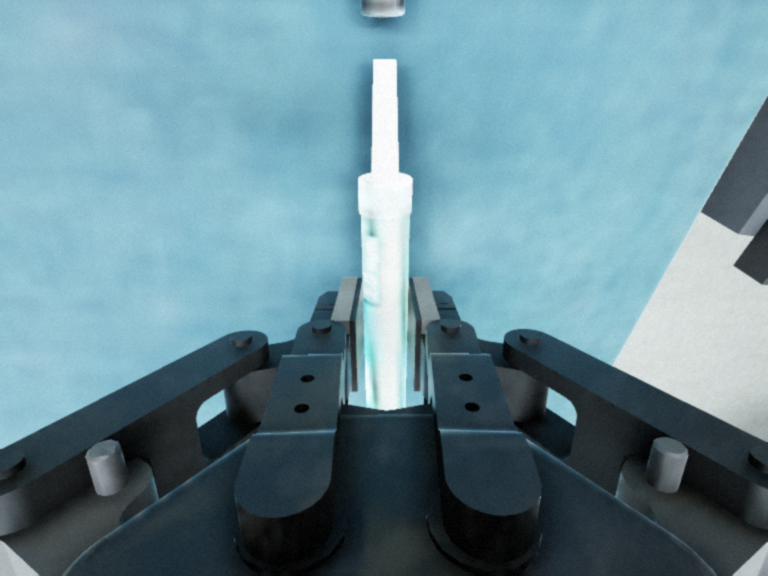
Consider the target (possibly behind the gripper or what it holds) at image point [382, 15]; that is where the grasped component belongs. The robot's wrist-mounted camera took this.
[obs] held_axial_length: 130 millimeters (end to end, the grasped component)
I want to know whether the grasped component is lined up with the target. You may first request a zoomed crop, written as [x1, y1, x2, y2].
[260, 0, 470, 210]
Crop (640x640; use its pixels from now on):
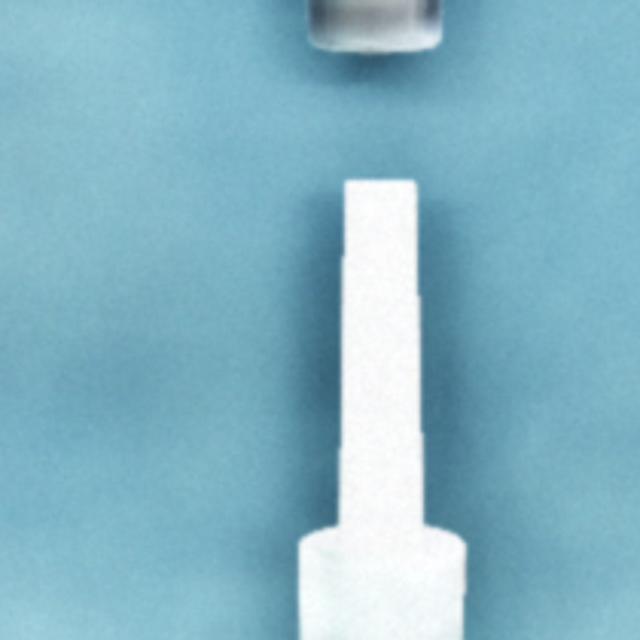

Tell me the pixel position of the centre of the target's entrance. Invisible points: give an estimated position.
(374, 45)

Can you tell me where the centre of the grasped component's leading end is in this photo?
(380, 180)

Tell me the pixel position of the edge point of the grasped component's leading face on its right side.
(415, 180)

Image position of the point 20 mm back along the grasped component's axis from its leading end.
(380, 423)

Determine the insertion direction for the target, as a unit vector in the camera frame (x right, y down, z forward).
[0.00, -0.81, -0.58]

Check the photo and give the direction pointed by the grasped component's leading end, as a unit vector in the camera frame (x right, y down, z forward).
[0.00, -0.89, -0.45]

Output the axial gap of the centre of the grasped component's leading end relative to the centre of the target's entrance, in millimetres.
9.8

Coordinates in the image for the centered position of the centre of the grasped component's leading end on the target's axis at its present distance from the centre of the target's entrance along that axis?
(374, 176)

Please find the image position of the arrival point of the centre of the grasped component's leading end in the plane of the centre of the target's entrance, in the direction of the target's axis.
(380, 48)

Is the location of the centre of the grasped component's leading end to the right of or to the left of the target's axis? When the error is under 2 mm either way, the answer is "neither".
neither

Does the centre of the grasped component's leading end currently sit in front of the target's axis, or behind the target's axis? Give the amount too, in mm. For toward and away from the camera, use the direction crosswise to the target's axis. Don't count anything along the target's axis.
Hard to tell from this view: somewhere between 9.0 mm in front and 2.0 mm behind. I'd look again from closer, or from another side.

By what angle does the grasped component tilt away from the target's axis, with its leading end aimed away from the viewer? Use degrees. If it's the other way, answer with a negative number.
+9

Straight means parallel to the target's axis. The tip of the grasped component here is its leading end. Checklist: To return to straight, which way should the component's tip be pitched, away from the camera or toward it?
The tip should be pitched 9° toward the camera.
